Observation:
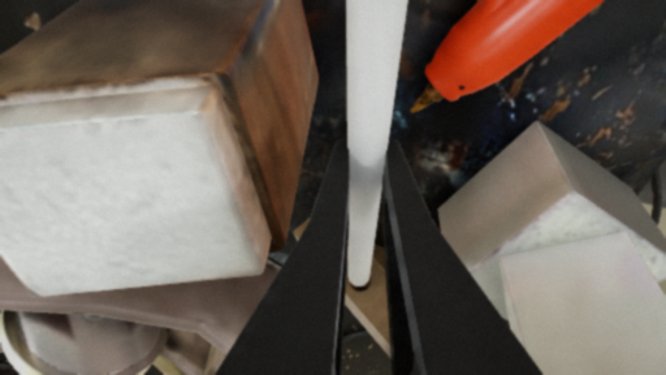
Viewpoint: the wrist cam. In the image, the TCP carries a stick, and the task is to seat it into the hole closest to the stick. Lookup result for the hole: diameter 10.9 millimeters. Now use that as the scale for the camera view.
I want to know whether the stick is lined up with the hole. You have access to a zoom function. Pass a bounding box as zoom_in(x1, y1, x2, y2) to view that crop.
zoom_in(270, 200, 410, 340)
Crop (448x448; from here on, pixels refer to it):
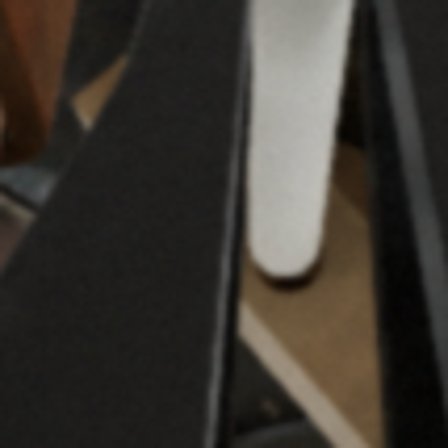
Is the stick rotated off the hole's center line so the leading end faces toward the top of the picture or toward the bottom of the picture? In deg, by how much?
Down, 2°
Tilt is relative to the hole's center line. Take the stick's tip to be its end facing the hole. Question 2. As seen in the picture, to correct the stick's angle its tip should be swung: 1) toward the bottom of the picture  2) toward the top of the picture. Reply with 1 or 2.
2
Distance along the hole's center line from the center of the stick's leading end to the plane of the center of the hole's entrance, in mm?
Can't tell exactly from nearly end-on: about 0 to 26 mm. A side view would help.
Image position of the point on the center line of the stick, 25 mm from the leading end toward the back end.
(287, 194)
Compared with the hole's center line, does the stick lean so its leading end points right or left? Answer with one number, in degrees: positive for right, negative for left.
-4
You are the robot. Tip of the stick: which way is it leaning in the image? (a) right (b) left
b
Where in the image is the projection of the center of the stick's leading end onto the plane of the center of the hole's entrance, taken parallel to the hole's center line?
(286, 257)
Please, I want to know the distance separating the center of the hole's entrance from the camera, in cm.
25.8 cm
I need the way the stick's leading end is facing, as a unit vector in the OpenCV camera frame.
[0.03, 0.42, 0.91]
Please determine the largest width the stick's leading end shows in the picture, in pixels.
70 px
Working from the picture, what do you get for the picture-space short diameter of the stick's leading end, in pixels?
67 px
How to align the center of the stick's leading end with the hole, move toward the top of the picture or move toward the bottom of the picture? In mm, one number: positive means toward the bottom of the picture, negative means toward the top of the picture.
0
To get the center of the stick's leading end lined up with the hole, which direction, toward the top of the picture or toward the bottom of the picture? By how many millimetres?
0 mm
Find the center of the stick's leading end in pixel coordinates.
(284, 243)
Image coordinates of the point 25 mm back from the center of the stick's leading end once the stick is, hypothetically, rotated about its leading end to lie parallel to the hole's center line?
(275, 201)
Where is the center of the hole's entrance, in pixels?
(288, 256)
